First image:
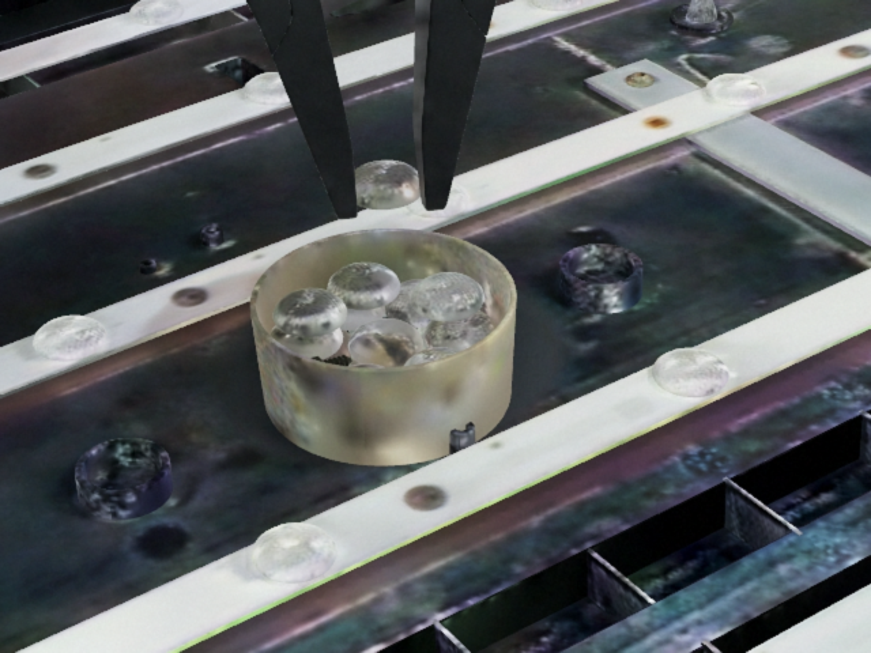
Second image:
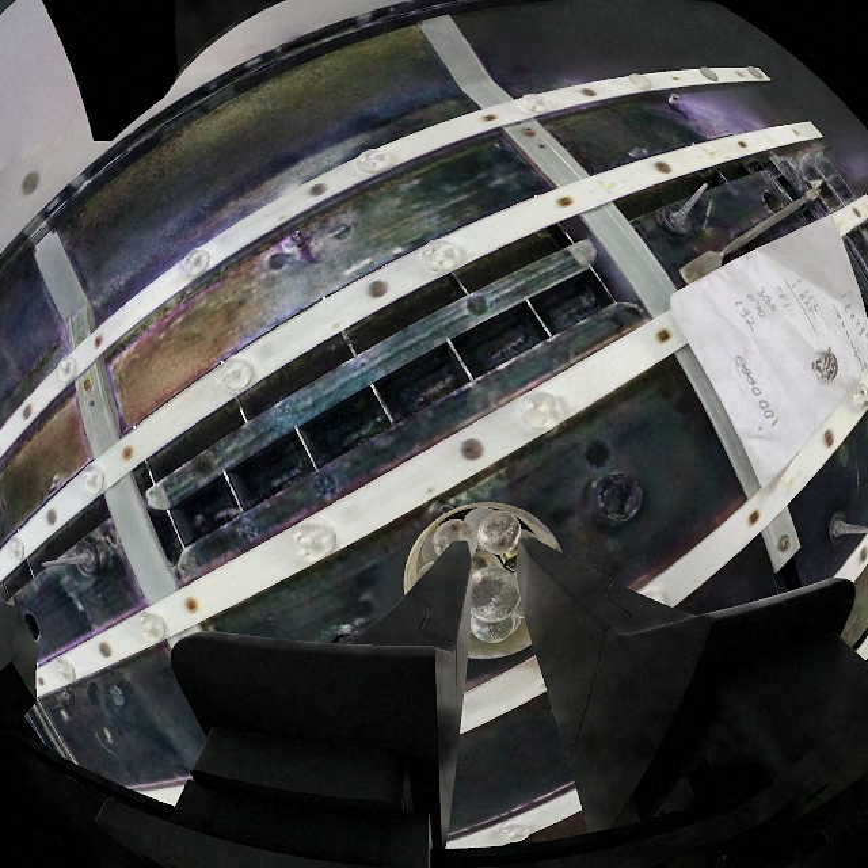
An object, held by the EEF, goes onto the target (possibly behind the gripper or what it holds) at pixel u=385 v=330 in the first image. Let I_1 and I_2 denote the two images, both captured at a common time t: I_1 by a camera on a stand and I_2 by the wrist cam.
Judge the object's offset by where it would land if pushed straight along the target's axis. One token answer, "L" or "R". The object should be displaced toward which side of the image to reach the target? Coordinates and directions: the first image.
L

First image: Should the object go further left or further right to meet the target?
left

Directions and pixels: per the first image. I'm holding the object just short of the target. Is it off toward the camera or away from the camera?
It's off toward the camera.

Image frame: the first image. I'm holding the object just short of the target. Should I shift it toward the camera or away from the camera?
I should shift it away from the camera.
